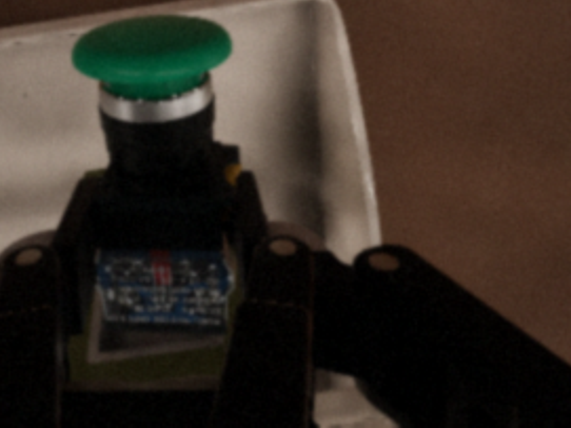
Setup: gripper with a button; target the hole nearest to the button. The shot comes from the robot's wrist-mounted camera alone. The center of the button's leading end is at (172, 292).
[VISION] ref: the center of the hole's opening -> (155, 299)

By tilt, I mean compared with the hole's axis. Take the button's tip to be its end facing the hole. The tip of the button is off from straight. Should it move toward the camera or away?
away

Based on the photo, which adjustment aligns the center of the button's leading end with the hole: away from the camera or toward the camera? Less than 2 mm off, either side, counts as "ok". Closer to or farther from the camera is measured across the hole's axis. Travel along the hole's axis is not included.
Away

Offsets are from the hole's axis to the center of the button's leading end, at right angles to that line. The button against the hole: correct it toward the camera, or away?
away

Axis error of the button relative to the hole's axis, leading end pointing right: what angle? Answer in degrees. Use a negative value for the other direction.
-7

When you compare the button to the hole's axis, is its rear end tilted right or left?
Right

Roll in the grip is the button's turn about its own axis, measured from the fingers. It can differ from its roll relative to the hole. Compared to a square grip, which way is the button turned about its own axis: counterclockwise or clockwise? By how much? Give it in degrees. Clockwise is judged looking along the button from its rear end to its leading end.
Clockwise, 6°

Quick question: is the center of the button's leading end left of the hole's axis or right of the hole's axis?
Right

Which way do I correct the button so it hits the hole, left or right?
left

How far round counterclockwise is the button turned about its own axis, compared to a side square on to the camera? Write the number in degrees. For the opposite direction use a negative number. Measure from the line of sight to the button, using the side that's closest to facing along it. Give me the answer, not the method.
-11

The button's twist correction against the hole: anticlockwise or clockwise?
The twist correction is anticlockwise.

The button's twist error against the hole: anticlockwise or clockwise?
The twist error is clockwise.

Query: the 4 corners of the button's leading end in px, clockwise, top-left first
(128, 256), (229, 258), (227, 335), (106, 331)

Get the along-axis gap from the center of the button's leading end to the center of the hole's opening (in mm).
19.0 mm

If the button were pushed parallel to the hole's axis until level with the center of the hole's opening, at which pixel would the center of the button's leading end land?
(183, 335)

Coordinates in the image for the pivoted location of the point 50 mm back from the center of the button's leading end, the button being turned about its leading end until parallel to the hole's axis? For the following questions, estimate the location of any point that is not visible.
(139, 154)
